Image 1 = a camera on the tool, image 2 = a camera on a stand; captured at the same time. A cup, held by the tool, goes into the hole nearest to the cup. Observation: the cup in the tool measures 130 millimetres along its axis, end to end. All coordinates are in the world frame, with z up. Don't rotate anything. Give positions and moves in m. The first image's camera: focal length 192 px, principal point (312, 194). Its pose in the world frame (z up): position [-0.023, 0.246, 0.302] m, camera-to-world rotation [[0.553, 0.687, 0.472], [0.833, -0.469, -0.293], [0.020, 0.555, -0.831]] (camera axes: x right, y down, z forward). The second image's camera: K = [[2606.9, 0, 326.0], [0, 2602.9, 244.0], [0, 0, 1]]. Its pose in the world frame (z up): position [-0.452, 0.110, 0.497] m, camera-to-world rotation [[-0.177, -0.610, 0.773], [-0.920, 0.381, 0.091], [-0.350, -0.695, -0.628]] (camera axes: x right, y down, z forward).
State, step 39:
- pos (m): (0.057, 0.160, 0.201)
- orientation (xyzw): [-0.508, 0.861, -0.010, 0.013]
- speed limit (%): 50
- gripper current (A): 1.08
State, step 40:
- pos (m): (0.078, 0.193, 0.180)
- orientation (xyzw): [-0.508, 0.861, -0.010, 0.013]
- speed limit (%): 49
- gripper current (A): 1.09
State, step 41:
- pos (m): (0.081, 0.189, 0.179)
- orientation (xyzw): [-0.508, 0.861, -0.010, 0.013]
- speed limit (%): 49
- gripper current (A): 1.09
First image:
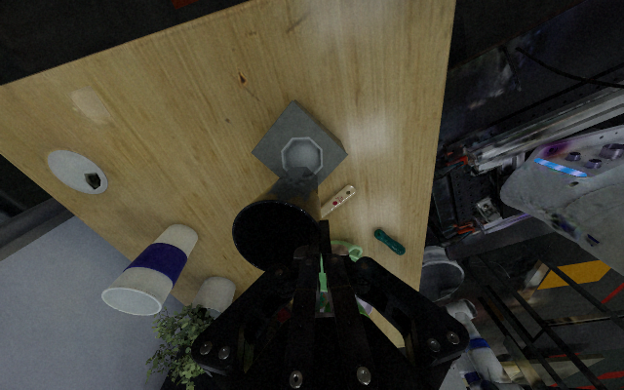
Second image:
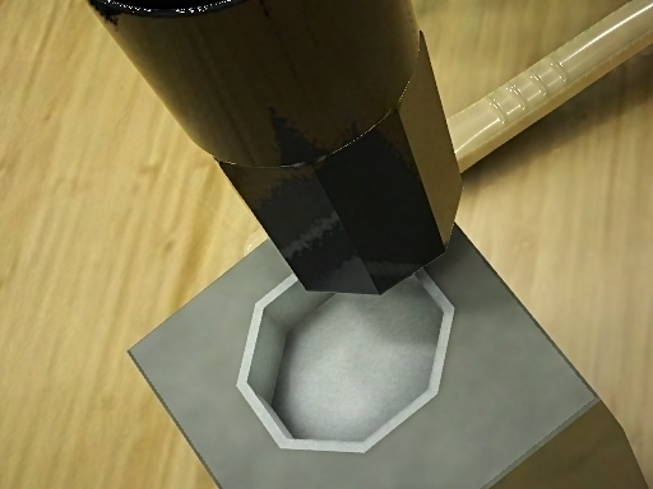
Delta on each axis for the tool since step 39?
(0.024, 0.029, -0.022)
